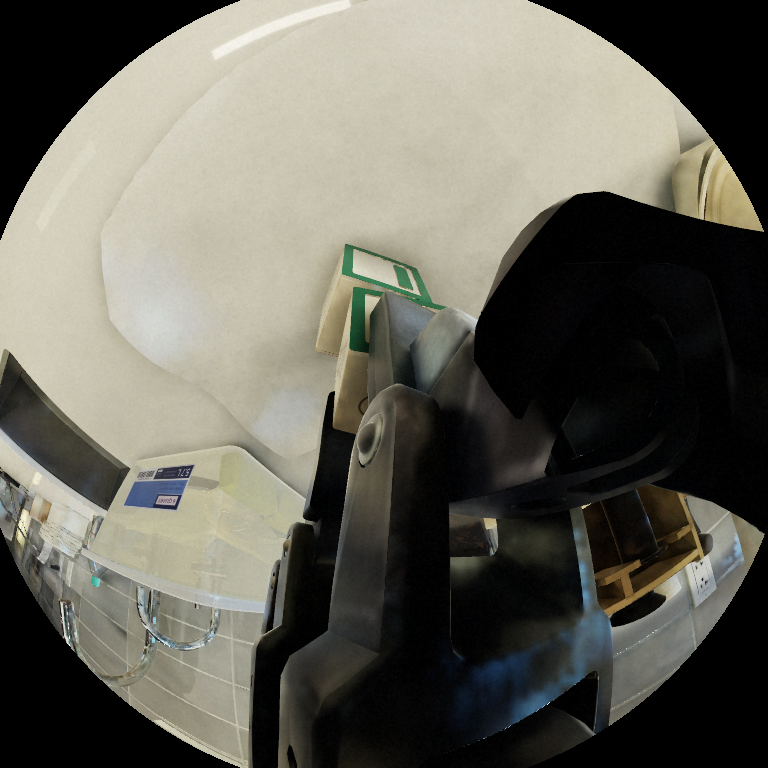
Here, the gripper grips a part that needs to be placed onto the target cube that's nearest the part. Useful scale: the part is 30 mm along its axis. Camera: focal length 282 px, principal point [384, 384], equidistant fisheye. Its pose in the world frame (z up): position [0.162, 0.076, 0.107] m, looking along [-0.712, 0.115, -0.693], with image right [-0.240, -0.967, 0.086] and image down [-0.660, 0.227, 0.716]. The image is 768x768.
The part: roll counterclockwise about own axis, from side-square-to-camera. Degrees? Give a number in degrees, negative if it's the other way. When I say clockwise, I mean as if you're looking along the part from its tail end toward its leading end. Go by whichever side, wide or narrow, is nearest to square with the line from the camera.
-21.9
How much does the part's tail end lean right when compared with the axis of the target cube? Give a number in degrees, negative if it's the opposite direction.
-1.2
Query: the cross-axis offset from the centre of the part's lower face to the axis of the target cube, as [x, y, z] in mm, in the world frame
[3.2, 5.1, 0.0]
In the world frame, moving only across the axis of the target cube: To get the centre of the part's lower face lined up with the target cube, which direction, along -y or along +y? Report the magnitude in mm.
5.1 mm +y
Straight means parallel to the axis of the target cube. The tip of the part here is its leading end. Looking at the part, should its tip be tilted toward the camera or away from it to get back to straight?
toward
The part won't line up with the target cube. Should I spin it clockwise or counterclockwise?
Spin it 8.1° clockwise.
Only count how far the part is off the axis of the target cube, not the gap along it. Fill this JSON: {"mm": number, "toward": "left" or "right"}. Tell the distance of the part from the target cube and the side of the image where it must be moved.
{"mm": 5.5, "toward": "left"}
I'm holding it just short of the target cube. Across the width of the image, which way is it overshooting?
To the right.
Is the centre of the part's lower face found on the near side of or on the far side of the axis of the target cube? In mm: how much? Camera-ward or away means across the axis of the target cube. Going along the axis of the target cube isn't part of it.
2.4 mm to the far side
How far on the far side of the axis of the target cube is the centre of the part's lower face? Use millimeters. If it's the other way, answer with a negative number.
2.4
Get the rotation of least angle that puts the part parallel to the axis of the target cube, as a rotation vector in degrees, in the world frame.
[1, -2, 0]
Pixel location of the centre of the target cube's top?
[371, 328]
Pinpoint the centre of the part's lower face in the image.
[390, 337]
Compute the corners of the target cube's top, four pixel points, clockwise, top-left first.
[341, 273], [434, 305], [394, 371], [314, 351]
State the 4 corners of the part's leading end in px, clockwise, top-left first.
[353, 286], [450, 307], [418, 377], [336, 365]
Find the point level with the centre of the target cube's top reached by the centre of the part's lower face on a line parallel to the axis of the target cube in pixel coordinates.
[389, 332]
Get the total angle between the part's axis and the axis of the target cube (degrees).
2.3
